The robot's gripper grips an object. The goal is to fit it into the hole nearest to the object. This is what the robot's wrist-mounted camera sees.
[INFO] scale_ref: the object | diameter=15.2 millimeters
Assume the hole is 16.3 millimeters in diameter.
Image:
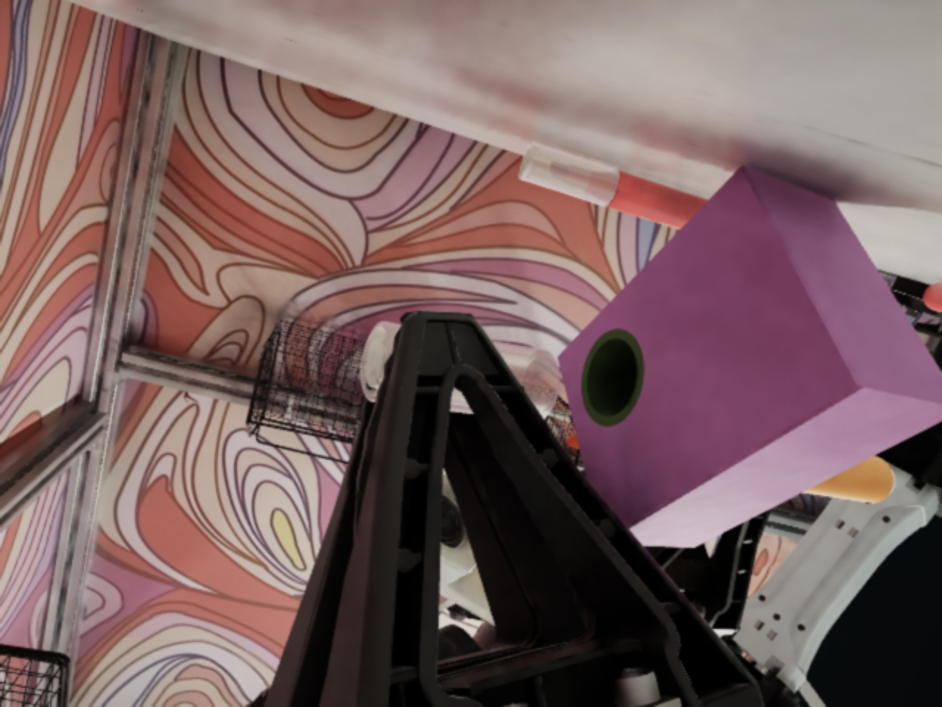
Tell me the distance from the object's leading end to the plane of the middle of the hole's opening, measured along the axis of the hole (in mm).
12 mm

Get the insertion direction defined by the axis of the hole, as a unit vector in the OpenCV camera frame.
[0.89, 0.16, 0.43]

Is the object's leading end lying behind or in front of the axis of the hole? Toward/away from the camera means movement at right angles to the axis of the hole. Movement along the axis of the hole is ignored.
behind

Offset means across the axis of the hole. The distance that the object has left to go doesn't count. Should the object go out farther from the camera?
No

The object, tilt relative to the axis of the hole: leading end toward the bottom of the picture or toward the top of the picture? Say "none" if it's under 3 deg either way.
none

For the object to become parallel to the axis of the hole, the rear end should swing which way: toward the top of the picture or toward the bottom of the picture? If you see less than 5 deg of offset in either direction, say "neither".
neither

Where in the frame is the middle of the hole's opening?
(610, 377)

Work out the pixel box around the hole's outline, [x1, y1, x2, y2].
[586, 338, 637, 416]

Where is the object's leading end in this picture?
(538, 385)

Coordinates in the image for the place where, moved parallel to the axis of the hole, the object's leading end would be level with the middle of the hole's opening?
(585, 393)

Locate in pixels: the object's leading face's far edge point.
(520, 382)

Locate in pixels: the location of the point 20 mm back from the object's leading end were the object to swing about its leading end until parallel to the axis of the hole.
(452, 371)

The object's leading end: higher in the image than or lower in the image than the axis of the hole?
lower

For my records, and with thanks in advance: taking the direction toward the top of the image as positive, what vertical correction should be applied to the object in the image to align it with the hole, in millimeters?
+4 mm

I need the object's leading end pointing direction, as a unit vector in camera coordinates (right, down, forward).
[0.88, 0.15, 0.45]
